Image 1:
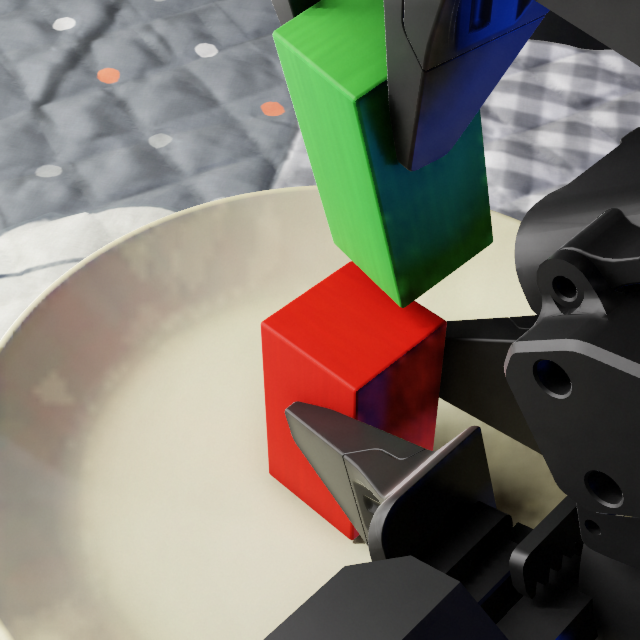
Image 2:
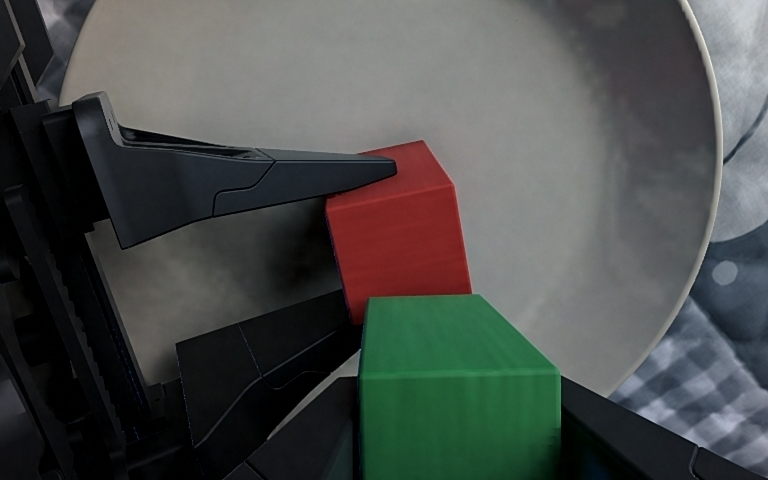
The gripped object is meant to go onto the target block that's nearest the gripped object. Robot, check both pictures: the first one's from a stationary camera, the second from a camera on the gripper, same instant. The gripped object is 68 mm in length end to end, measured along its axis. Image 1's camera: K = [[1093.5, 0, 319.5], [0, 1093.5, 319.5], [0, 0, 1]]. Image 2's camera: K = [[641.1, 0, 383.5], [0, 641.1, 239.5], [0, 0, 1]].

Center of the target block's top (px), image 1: (353, 320)
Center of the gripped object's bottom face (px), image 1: (412, 243)
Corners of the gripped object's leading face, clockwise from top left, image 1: (332, 243), (421, 180), (495, 242), (402, 311)
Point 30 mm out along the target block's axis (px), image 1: (358, 222)
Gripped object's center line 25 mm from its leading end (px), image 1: (398, 174)
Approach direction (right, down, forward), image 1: [-0.01, 0.71, 0.70]
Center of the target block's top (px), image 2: (401, 257)
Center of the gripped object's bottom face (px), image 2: (425, 352)
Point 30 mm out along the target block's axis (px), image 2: (412, 310)
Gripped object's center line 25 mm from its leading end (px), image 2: (434, 382)
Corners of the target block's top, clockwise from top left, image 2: (322, 209), (454, 182), (474, 303), (351, 328)
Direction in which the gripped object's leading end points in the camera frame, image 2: [-0.01, -0.07, 1.00]
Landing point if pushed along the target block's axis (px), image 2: (420, 332)
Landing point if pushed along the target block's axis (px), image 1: (409, 275)
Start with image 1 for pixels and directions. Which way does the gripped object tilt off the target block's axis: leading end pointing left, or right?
Right
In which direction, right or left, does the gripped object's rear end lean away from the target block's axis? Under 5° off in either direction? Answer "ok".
Left
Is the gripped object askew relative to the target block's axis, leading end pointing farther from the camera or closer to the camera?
Farther
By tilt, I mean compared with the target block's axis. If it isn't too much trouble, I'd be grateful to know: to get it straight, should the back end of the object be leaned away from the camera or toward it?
Away
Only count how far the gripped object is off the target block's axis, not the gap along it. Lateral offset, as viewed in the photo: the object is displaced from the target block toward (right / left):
Right
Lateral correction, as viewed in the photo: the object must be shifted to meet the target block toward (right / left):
Left
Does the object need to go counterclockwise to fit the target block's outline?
Yes
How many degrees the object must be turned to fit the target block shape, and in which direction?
10° counterclockwise
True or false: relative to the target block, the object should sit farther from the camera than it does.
False
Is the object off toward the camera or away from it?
away
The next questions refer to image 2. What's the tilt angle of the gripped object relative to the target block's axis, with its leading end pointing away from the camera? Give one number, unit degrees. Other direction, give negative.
16
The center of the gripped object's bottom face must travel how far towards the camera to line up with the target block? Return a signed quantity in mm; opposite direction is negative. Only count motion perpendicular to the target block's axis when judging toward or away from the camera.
21.3
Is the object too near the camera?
No
